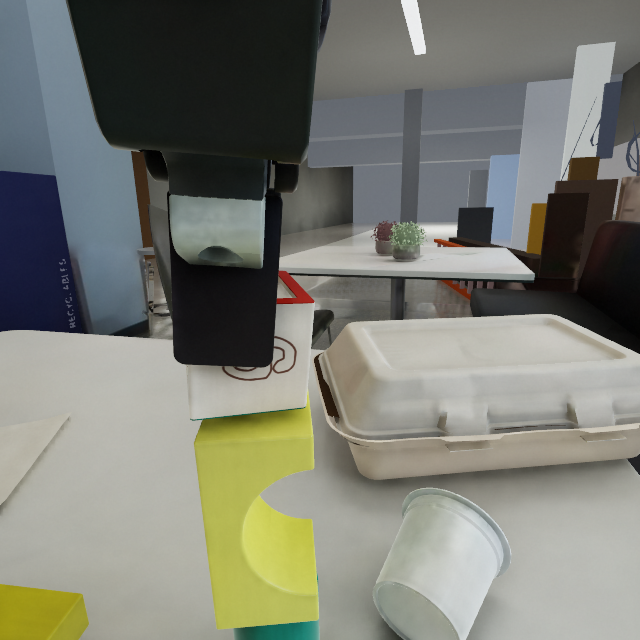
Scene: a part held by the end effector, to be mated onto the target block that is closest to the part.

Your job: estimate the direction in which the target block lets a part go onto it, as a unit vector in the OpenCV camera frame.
[0.02, 0.96, 0.27]
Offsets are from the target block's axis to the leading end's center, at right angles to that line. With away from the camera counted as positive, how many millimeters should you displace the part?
-5.7 mm
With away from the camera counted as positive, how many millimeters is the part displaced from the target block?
5.7 mm
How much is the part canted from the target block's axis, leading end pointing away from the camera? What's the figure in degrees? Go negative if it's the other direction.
+6
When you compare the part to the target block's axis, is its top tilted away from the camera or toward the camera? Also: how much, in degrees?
6° toward
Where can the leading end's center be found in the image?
(242, 385)
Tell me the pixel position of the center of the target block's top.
(257, 409)
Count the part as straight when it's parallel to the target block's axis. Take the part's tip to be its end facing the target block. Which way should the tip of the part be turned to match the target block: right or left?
Right
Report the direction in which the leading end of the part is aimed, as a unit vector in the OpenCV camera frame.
[-0.08, 0.93, 0.35]
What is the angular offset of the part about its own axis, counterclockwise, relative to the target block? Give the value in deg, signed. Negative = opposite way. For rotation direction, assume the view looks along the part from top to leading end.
+14
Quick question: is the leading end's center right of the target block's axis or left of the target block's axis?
Left
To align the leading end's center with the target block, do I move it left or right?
Right
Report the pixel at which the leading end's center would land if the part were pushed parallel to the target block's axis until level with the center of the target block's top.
(243, 401)
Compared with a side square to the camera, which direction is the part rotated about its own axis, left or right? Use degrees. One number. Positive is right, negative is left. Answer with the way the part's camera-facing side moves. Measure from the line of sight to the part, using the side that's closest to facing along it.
+9
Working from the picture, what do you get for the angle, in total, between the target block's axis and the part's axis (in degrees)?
8
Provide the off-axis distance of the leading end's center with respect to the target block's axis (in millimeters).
6.9
